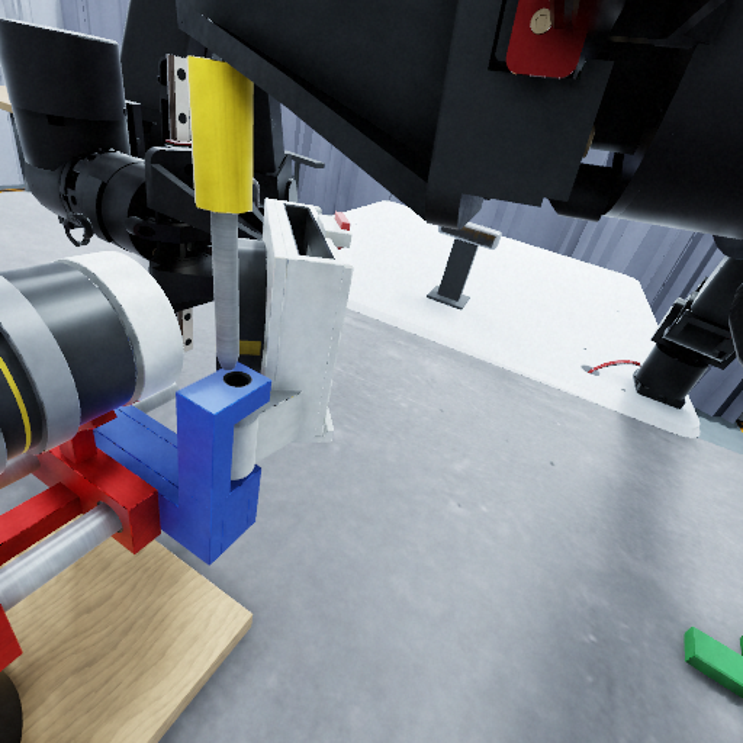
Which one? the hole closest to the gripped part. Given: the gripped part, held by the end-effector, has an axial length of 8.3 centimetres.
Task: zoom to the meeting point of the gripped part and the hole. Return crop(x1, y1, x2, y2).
crop(170, 250, 320, 400)
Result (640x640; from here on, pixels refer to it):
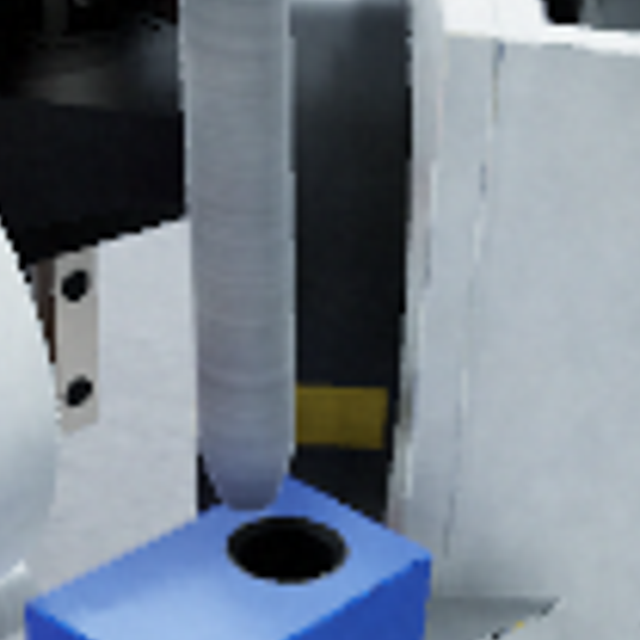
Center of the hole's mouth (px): (288, 549)
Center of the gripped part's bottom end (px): (248, 501)
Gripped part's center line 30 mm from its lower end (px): (238, 134)
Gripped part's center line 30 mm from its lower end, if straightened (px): (262, 141)
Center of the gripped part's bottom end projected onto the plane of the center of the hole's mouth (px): (247, 529)
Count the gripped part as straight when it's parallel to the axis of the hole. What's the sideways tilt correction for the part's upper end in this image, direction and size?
Right, 3°
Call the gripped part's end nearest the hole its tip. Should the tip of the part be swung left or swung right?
It should be swung left.
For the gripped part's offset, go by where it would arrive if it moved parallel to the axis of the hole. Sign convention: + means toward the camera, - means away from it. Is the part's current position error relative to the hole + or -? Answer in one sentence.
The error is -.
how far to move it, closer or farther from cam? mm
closer, 2.5 mm
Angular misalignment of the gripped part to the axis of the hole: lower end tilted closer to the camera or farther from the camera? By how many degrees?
Closer, 2 degrees
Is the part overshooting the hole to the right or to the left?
left
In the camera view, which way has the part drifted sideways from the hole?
To the left
